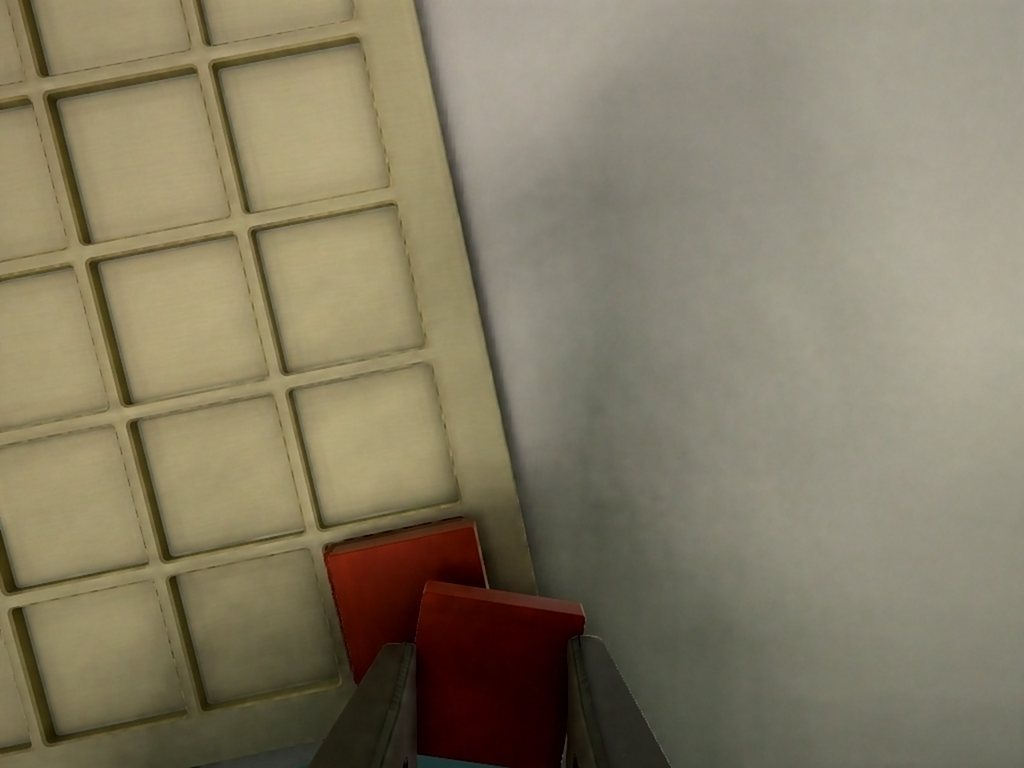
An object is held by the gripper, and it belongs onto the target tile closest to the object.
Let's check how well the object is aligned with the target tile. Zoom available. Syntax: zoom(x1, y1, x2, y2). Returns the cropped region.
zoom(200, 238, 730, 768)
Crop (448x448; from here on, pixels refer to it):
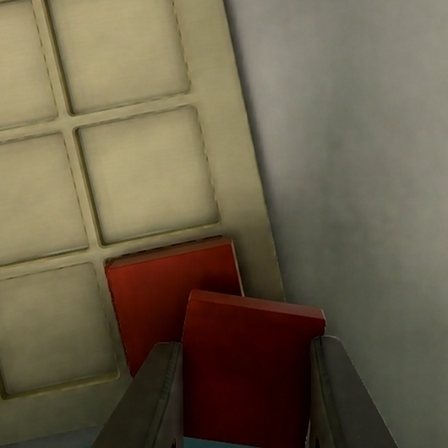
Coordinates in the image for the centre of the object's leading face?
(246, 362)
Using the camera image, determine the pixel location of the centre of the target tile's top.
(182, 316)
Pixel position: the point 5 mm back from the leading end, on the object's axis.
(246, 376)
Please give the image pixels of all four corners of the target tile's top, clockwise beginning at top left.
(106, 268), (231, 242), (256, 363), (133, 389)
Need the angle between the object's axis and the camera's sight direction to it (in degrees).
27°
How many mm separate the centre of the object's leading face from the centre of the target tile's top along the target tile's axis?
6 mm
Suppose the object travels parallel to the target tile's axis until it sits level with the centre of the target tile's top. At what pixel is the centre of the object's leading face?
(246, 345)
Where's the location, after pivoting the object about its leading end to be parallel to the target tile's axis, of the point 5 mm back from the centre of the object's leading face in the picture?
(246, 376)
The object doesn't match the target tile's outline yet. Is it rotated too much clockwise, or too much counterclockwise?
It's rotated too much clockwise.
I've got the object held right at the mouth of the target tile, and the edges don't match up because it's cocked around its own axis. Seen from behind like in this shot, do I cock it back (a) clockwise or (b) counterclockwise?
b
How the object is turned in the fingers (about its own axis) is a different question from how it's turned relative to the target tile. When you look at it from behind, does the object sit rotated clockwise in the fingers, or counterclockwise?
clockwise
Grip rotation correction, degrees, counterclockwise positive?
+9°
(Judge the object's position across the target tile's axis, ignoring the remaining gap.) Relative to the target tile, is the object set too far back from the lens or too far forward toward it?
Too far back from the lens, 4 mm.
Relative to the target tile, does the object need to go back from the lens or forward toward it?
Forward toward the lens, 4 mm.
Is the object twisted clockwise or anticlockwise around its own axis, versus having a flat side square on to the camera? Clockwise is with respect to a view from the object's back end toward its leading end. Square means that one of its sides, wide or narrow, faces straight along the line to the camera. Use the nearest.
clockwise
